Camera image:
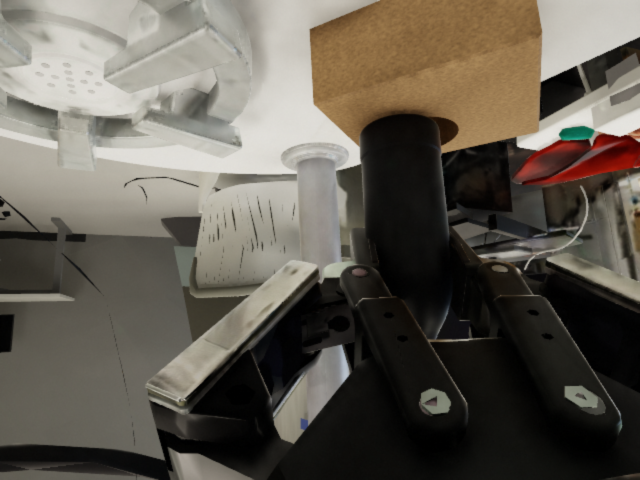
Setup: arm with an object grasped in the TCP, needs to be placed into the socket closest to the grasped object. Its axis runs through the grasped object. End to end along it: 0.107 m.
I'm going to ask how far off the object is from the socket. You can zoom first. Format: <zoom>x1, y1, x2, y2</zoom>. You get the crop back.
<zoom>220, 0, 600, 380</zoom>
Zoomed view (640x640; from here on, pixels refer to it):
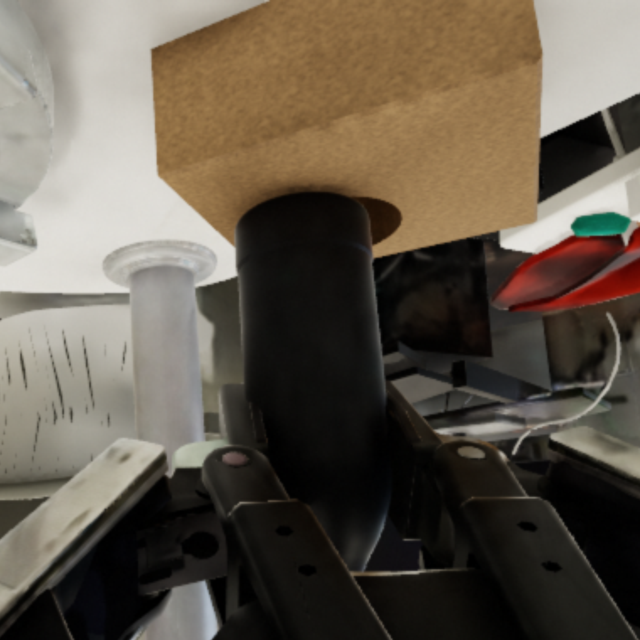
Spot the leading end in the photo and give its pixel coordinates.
[300, 220]
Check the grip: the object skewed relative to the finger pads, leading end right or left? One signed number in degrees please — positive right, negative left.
-1
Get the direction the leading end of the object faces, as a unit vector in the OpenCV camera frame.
[-0.03, -0.98, 0.19]
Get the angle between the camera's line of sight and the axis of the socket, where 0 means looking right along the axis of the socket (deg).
66 deg
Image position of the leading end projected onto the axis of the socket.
[331, 232]
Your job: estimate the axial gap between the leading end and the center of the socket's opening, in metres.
0.0007 m
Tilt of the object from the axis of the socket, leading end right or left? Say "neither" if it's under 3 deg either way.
neither
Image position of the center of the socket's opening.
[330, 230]
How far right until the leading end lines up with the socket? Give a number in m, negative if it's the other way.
+0.0071
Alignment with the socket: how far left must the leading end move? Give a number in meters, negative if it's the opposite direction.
-0.0071
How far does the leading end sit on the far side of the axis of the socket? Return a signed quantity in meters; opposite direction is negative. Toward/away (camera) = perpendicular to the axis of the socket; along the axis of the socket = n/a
-0.0100
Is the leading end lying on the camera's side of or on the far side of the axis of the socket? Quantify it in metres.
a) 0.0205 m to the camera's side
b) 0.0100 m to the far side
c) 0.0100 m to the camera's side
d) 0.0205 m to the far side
c
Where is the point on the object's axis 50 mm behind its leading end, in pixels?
[315, 425]
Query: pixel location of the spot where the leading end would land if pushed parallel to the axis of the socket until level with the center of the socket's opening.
[299, 217]
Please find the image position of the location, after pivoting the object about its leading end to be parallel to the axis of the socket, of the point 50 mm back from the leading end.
[319, 425]
